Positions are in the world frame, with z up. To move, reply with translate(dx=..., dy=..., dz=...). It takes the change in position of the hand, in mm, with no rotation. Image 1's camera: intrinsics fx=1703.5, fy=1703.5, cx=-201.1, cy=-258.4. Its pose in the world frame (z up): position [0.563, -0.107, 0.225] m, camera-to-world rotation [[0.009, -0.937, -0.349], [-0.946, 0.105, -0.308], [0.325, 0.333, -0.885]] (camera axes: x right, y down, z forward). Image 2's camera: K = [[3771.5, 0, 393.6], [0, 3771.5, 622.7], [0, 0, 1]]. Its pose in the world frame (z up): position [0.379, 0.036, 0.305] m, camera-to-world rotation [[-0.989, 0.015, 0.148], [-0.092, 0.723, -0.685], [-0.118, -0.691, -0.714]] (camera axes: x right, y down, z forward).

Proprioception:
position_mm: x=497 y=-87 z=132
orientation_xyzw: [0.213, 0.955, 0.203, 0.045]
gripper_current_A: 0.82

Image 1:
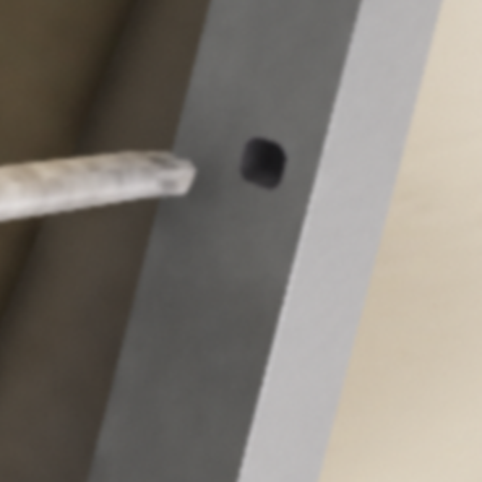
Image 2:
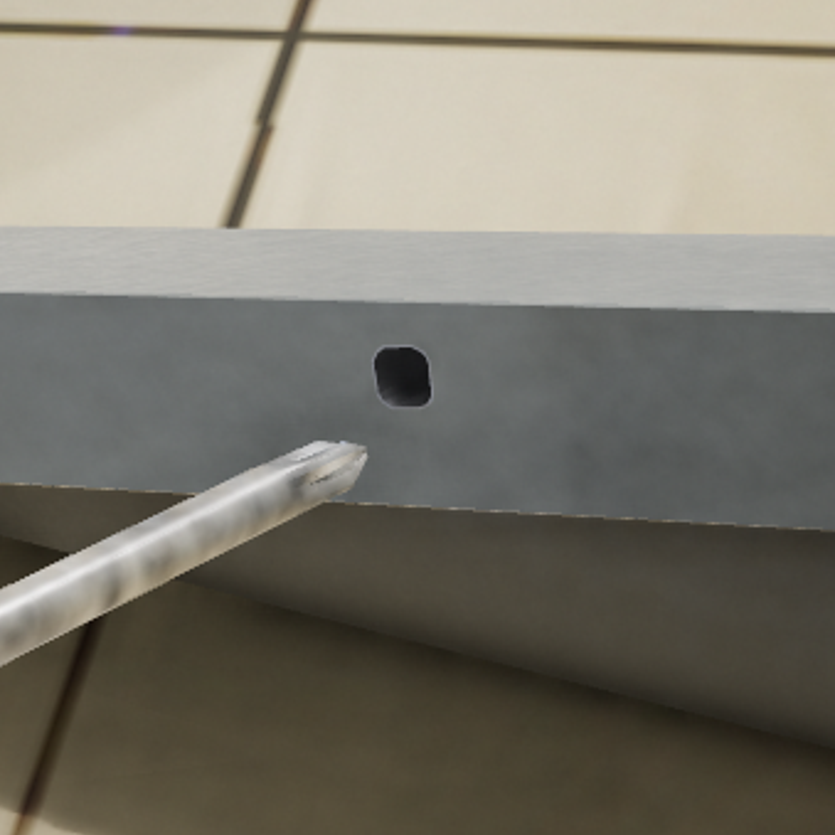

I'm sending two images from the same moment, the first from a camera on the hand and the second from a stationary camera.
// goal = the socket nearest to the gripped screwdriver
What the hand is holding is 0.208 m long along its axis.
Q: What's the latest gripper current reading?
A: 0.82 A
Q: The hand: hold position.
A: translate(dx=0, dy=0, dz=0)
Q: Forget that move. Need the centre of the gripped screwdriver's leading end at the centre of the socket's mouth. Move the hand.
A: translate(dx=-3, dy=-12, dz=-2)
